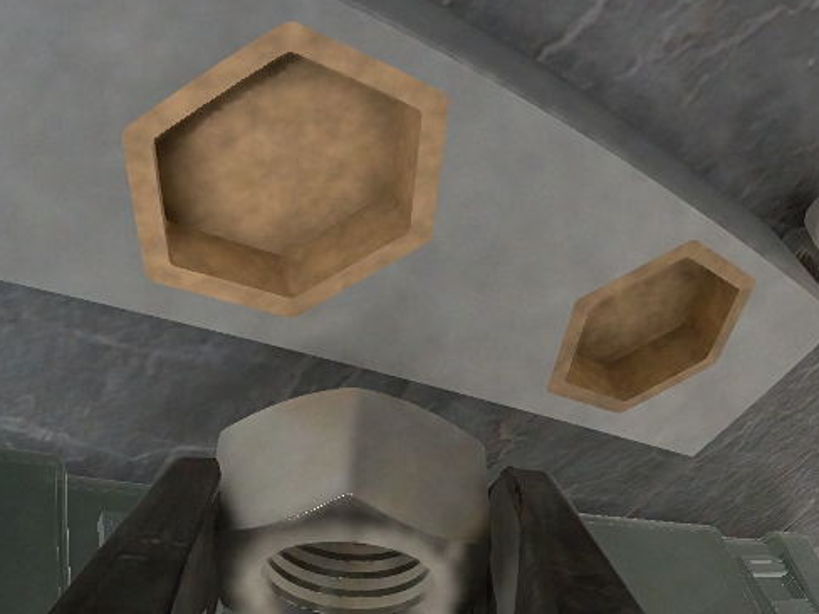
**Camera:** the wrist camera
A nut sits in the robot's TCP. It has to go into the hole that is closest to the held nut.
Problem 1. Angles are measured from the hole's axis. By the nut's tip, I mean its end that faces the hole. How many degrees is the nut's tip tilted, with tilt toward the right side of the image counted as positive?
16°
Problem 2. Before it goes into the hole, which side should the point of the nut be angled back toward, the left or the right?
It should be angled back toward the left.
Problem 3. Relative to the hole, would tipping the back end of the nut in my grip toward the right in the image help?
Yes
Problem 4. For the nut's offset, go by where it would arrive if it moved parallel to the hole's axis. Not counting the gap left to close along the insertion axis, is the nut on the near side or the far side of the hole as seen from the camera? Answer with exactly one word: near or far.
far
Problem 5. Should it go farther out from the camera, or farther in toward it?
Farther in toward the camera, 17.9 mm.
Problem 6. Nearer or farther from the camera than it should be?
farther
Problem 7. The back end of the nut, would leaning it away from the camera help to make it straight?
Yes
